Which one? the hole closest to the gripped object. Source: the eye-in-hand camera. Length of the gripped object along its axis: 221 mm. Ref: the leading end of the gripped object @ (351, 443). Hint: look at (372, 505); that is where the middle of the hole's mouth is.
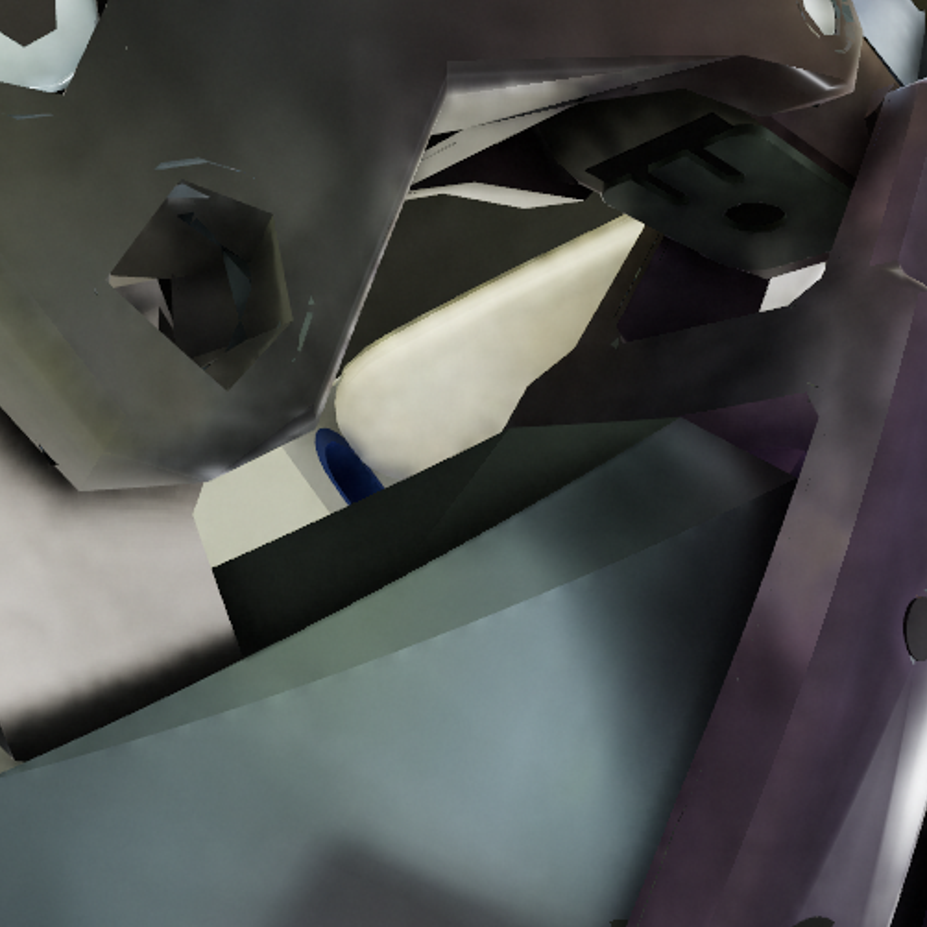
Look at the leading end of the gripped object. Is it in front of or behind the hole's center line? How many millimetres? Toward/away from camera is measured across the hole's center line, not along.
In front, 0.1 mm
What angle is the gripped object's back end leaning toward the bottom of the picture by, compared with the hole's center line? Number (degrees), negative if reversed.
-1
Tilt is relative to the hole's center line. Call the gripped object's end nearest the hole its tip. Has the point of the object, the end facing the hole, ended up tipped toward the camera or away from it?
Toward the camera
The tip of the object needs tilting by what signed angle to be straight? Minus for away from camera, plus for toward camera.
-7°
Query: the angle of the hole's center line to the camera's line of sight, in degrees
43 deg
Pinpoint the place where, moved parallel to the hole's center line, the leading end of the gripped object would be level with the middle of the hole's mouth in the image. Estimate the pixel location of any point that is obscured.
(341, 449)
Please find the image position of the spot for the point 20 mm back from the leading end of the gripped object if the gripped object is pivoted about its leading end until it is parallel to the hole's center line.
(441, 392)
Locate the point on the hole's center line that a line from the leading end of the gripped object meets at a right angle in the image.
(383, 500)
